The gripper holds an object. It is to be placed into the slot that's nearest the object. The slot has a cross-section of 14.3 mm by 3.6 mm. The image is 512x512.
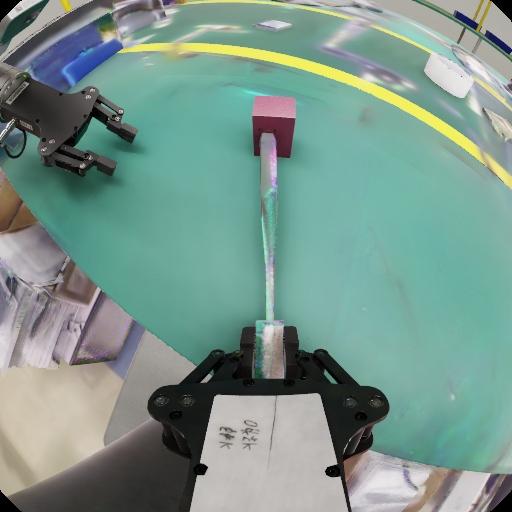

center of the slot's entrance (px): (266, 130)
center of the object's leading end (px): (267, 133)
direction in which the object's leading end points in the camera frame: [0.01, -0.97, 0.24]
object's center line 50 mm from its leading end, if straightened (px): (263, 181)
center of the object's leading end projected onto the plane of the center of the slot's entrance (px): (267, 132)
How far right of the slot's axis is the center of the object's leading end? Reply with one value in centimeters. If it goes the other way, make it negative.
0.1
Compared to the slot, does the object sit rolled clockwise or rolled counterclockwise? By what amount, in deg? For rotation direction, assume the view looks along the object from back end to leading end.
clockwise, 7.0°
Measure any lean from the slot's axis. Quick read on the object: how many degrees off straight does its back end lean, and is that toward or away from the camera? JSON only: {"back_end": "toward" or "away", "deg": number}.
{"back_end": "away", "deg": 4.4}
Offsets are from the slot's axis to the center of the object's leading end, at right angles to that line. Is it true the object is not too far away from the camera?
No
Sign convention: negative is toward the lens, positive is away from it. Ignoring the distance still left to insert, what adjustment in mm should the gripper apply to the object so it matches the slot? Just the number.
-2
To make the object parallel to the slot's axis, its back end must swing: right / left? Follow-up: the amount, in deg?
left, 4.5°
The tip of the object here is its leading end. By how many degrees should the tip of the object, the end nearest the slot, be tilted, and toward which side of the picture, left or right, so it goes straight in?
4.5° to the right
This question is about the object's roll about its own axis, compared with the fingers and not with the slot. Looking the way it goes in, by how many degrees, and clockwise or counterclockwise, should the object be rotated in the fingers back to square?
It should be rotated 8.6° counterclockwise back to square.
